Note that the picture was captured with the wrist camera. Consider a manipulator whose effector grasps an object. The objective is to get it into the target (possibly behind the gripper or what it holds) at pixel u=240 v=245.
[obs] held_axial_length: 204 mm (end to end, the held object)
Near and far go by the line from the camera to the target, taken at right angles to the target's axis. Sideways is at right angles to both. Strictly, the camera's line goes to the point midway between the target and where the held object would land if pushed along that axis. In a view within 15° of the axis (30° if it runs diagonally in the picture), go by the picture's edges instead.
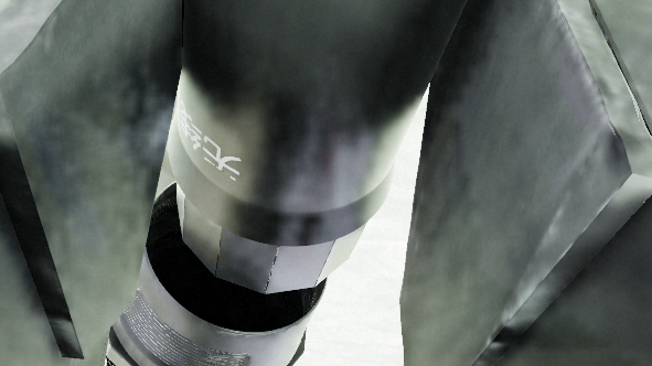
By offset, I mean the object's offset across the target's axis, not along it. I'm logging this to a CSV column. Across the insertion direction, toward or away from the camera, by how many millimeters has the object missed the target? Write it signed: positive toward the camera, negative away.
-4

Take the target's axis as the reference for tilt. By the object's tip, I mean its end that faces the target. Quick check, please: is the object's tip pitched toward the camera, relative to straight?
No

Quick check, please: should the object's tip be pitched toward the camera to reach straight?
Yes

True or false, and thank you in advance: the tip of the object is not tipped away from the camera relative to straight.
False

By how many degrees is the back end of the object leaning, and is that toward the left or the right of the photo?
10°, toward the left.

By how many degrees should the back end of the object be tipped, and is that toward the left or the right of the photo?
10°, toward the right.

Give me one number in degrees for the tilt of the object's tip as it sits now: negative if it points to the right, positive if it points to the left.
-10°

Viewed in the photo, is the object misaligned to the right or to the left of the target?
Right

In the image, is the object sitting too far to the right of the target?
Yes

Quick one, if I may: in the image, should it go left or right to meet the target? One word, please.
left
